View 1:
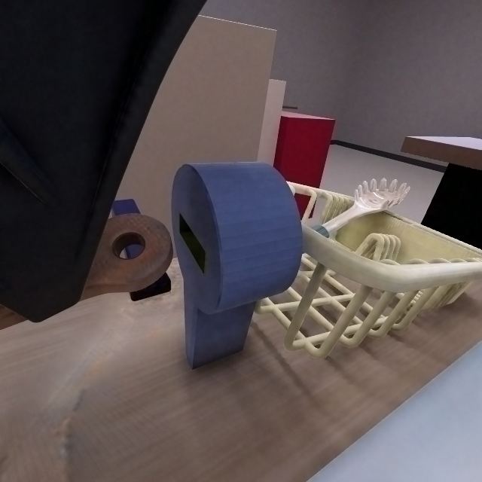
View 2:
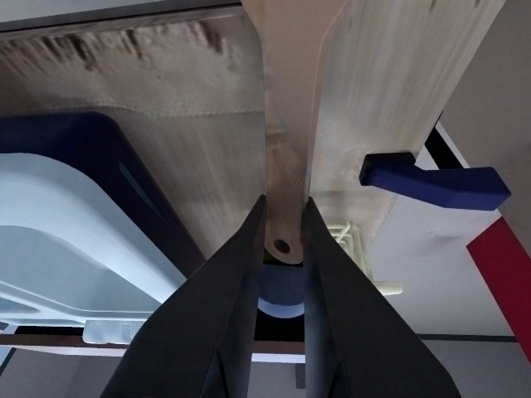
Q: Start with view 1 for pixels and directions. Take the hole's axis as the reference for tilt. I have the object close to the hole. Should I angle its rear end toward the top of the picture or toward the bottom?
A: Top
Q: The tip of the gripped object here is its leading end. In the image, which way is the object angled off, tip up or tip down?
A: Tip up
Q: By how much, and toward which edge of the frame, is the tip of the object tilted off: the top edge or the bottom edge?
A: 10° toward the top edge
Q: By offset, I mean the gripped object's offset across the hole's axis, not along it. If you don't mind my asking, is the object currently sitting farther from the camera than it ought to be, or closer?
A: closer
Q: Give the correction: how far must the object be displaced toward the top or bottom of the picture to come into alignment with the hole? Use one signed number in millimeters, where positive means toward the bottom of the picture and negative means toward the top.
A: +2 mm
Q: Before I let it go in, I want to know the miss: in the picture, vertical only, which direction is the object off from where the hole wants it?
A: Up
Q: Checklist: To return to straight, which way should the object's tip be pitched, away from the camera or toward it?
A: The tip should be pitched 7° away from the camera.
